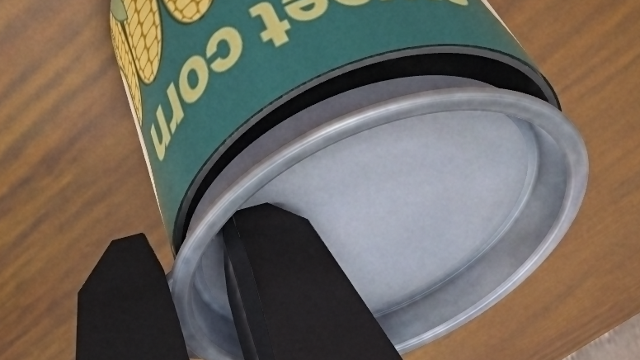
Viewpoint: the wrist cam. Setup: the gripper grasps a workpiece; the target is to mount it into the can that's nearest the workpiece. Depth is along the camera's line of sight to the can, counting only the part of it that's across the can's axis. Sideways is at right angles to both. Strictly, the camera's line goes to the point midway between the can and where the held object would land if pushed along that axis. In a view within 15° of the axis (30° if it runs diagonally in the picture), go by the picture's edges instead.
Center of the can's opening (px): (372, 205)
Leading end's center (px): (365, 217)
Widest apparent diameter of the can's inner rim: 396 px
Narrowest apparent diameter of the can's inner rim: 229 px
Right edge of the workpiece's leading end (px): (538, 134)
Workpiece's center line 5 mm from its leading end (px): (377, 242)
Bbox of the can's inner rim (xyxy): [181, 49, 553, 321]
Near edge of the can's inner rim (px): (313, 81)
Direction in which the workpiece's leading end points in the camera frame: [-0.30, -0.73, 0.61]
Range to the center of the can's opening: 13.4 cm
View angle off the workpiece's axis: 56 deg
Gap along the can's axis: 1.2 mm
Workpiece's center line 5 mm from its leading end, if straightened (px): (377, 242)
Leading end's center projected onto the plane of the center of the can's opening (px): (362, 212)
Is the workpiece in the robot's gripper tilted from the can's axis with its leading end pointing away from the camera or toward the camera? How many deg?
Toward, 1 deg
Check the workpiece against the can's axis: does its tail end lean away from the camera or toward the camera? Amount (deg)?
Away, 1 deg
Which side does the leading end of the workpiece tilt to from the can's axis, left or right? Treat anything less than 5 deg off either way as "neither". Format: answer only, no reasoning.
neither
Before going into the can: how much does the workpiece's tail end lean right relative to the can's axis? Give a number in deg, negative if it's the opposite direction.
0
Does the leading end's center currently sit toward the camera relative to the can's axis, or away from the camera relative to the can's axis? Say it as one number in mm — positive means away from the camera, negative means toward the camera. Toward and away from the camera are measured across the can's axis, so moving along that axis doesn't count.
0.4
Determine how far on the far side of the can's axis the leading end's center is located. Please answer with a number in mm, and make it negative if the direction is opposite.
0.4
